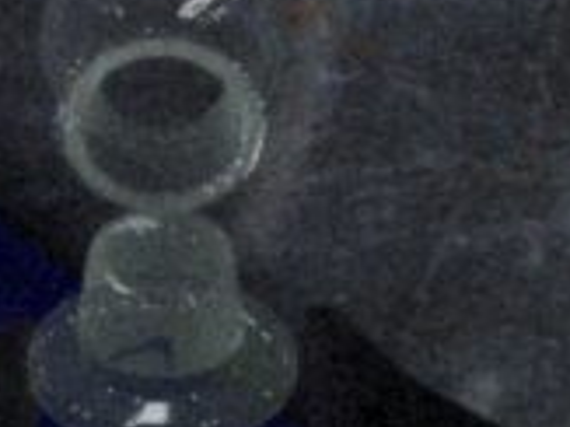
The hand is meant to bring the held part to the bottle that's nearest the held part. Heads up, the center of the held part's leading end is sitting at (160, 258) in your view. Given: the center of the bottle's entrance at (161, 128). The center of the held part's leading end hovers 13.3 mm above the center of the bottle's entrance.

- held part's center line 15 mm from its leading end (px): (161, 333)
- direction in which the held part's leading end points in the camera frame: [-0.03, -0.62, 0.78]
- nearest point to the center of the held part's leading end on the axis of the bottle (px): (160, 174)
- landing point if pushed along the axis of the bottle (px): (161, 210)
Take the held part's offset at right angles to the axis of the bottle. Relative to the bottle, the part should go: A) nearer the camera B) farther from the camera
A
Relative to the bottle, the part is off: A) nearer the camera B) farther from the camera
B
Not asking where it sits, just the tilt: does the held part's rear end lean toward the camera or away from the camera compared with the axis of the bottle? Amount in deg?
9° away
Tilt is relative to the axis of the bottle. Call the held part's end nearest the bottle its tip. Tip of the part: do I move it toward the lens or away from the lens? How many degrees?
Away from the lens, 9°
